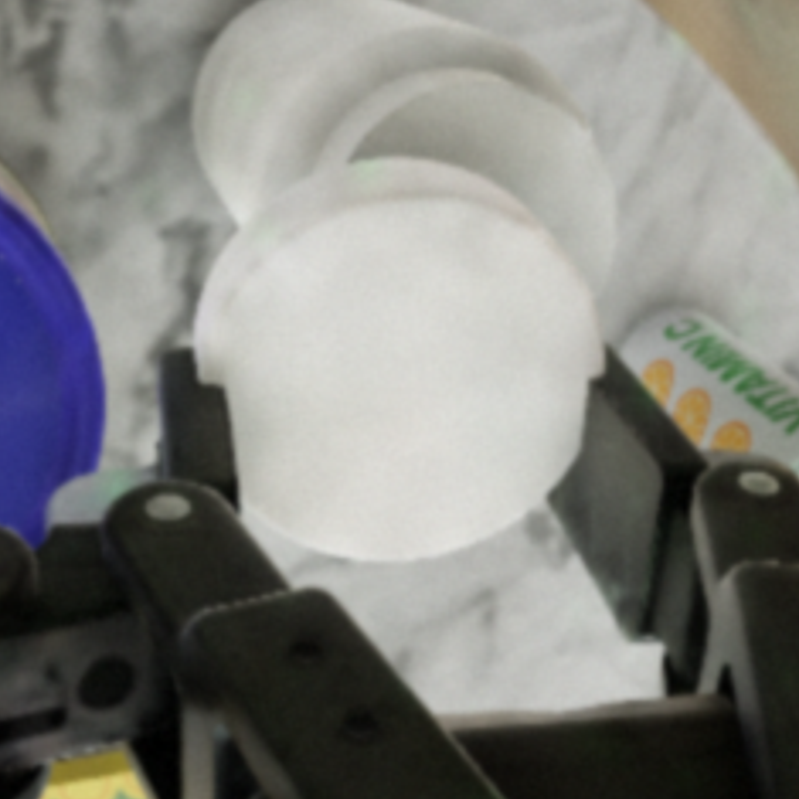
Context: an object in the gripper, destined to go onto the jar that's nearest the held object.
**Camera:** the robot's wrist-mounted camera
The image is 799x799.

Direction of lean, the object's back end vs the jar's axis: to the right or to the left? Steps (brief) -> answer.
Leading end at [387, 341]
10 mm back along its center line: [402, 375]
If it were straight, that would be at [409, 370]
The difference has a component of 6.1 px to the left
At about 8.31 px/mm, that's 6.1 / 8.31 = 0.7 mm
Its back end leans asin(0.7 / 10) = 4° that way, so its leading end points to the right
Answer: Left
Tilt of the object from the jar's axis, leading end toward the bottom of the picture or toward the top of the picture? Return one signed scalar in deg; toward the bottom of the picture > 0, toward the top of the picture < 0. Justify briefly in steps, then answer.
Leading end at [387, 341]
10 mm back along its center line: [402, 375]
If it were straight, that would be at [409, 370]
The difference has a component of 5.1 px toward the bottom of the picture
At about 8.14 px/mm, that's 5.1 / 8.14 = 0.6 mm
Its back end leans asin(0.6 / 10) = 3° that way, so its leading end points toward the top of the picture
Answer: -3
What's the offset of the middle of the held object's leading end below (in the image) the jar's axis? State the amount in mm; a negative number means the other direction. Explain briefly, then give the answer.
Leading end at [387, 341], jar at [476, 235]
Gap along the axis ≈ 12.8 mm
Pushed straight on, it lands at [362, 309]
Its miss has a component of 72.5 px toward the bottom of the picture
Scale that way ≈ 7.34 px/mm
Offset = 72.5 / 7.34 = 9.9 mm
Answer: 9.9
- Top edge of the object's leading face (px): [400, 153]
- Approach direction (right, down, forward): [-0.11, -0.43, 0.90]
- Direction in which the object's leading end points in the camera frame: [-0.04, -0.48, 0.87]
